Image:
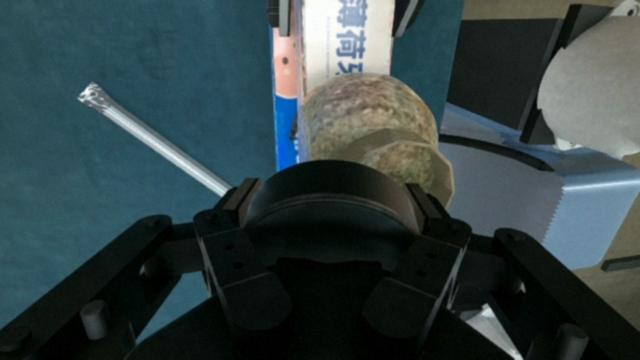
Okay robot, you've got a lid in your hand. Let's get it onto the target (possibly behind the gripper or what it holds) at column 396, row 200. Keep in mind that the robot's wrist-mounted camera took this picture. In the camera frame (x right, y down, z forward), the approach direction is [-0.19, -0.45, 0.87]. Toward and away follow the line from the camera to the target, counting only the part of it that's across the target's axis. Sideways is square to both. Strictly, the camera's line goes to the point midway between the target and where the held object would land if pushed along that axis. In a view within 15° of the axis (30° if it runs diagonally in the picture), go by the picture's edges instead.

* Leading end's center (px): (330, 224)
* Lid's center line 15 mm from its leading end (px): (329, 254)
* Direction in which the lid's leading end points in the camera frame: [0.05, -0.63, 0.78]
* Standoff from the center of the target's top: 14 mm
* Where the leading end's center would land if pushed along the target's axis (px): (323, 206)
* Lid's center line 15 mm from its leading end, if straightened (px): (339, 248)
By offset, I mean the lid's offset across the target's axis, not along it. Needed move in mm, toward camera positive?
-17 mm
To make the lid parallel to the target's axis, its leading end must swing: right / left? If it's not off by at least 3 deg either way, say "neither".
Left
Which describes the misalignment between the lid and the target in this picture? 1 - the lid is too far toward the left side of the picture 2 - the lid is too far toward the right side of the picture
1
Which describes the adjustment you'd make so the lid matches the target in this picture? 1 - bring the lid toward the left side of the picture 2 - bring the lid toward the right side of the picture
2
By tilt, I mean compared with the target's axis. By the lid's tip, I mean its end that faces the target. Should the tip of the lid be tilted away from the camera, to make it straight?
Yes
